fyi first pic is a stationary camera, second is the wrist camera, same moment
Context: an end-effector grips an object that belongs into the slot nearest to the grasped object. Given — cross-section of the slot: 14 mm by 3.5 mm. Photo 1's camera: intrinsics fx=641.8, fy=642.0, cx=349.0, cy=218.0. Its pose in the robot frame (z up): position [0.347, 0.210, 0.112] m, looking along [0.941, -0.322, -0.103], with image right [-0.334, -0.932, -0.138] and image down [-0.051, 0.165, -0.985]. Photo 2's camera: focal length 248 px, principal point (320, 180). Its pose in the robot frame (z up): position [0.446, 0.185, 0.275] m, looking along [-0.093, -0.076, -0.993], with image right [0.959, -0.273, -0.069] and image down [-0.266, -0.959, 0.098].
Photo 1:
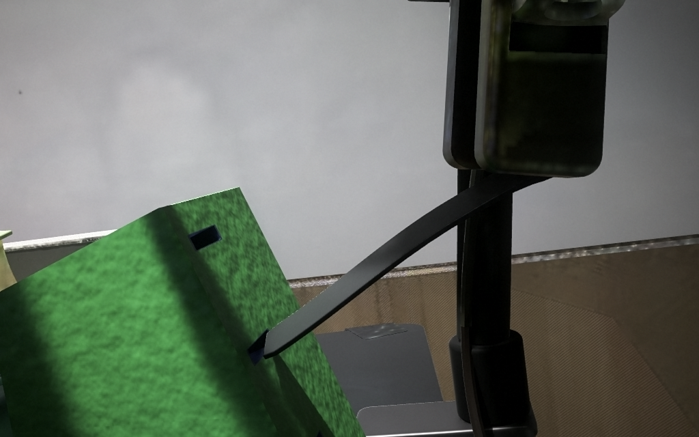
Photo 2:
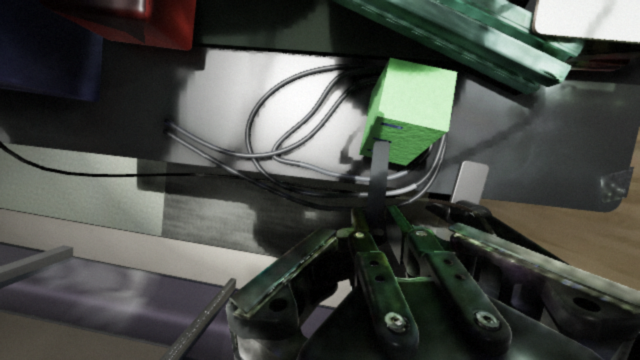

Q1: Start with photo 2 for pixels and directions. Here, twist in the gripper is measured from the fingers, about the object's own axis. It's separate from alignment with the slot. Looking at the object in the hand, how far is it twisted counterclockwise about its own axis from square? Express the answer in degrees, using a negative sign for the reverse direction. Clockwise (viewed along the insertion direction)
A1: 11
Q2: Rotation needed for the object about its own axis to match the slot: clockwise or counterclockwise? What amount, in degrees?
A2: clockwise, 14 deg
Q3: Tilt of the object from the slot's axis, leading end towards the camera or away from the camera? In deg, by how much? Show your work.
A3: If it were straight, the object would be seen about 66° from end-on
It's seen about 58° from end-on
Its rear end leans 66 - 58 = 8° towards the camera, so its leading end points away from the camera
Answer: away, 8 deg
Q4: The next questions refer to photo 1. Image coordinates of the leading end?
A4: (266, 346)
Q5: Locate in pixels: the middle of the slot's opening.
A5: (261, 346)
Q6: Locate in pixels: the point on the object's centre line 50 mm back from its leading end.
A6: (458, 216)
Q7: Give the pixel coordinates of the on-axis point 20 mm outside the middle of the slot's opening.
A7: (342, 309)
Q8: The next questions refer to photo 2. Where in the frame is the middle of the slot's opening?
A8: (382, 140)
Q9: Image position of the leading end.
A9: (382, 141)
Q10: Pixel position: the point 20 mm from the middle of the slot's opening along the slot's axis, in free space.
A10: (377, 163)
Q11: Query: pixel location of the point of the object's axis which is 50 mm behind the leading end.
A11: (376, 201)
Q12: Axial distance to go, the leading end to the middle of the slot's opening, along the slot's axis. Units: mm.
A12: 0.9 mm
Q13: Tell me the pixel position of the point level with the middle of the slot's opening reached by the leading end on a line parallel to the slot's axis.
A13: (382, 140)
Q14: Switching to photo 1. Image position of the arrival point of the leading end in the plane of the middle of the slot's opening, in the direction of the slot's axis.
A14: (262, 347)
